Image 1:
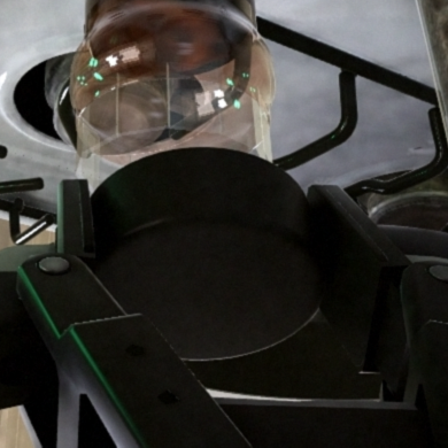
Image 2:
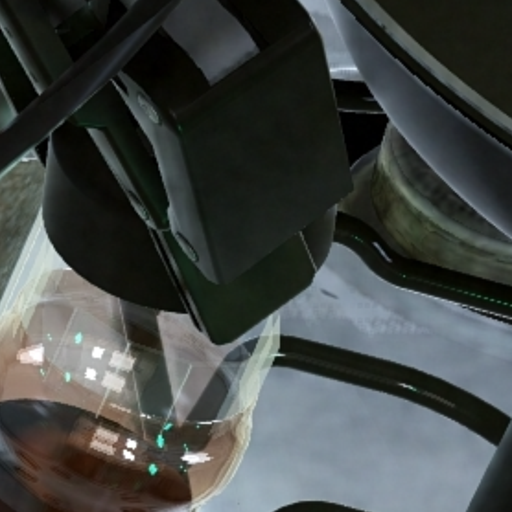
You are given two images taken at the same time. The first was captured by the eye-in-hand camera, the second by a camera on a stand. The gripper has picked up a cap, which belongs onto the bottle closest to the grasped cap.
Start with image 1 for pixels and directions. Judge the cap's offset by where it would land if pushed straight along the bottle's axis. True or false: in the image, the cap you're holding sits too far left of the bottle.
False
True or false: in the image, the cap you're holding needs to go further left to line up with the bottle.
True
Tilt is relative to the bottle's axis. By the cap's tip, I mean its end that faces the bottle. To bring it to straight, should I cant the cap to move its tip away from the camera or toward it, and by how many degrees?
Tip toward the camera, 18°
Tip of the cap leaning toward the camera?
No
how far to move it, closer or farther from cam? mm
closer, 4 mm
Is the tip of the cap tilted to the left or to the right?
The tip is tilted to the left.
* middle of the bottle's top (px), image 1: (171, 173)
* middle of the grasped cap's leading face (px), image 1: (193, 227)
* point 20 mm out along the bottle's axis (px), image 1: (173, 257)
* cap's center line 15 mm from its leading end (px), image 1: (200, 282)
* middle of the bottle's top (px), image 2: (162, 290)
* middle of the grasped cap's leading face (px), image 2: (187, 219)
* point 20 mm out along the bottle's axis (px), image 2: (205, 195)
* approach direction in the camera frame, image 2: [-0.36, 0.80, 0.48]
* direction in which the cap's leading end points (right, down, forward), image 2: [-0.10, 0.75, 0.65]
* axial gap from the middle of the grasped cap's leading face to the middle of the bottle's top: 11 mm
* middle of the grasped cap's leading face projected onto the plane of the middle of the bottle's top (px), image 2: (164, 272)
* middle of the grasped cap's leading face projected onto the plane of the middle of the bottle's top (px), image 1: (191, 181)
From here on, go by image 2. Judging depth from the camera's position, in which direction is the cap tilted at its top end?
Toward the camera's position
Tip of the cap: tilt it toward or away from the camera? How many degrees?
Toward, 13°
